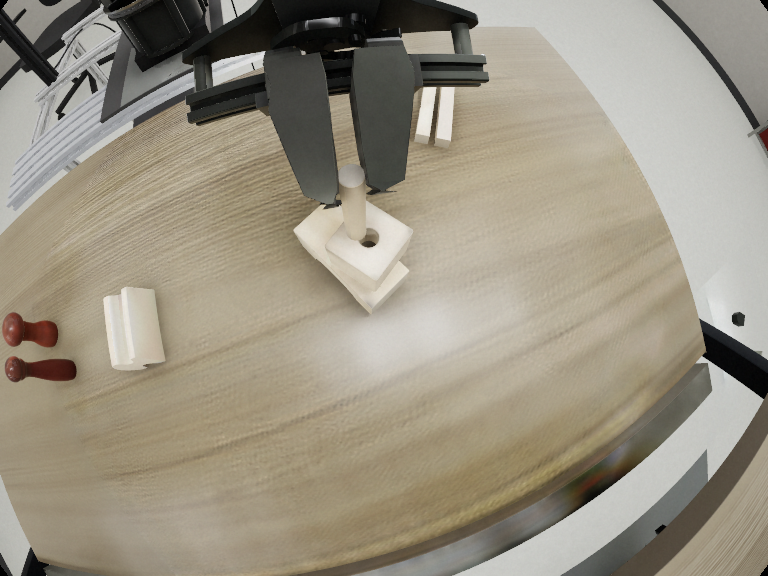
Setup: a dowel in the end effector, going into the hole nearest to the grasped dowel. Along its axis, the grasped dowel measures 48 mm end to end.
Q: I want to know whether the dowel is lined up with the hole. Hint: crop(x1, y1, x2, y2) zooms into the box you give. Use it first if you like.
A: crop(300, 170, 400, 270)
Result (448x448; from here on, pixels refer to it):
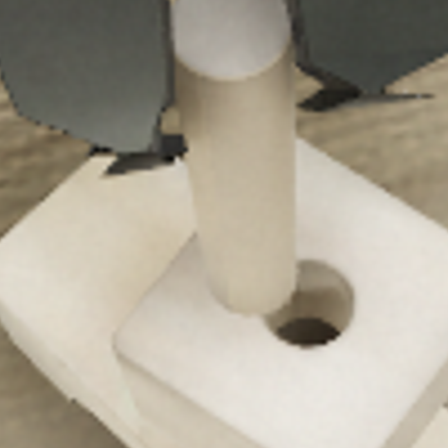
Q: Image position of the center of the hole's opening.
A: (307, 302)
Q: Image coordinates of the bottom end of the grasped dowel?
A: (251, 275)
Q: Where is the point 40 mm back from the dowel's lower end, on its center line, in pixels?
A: (234, 75)
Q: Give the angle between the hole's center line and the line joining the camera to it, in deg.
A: 20 deg
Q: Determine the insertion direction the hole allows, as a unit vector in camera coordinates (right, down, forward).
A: [-0.04, 0.19, 0.98]
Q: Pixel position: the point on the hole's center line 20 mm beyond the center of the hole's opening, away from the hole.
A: (307, 226)
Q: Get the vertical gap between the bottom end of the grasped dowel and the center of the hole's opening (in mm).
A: 0.4 mm
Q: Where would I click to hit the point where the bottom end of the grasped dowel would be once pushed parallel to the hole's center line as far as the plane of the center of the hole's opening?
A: (251, 277)
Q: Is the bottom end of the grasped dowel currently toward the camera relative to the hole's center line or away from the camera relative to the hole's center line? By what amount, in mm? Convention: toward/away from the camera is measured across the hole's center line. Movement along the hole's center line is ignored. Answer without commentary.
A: Away, 3.1 mm
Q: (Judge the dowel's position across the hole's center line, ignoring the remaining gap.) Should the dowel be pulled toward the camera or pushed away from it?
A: pulled
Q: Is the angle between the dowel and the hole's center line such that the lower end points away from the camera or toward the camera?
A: Toward
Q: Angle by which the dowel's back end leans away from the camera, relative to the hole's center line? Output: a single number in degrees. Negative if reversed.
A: 2
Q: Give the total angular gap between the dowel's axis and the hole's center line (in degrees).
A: 2 deg
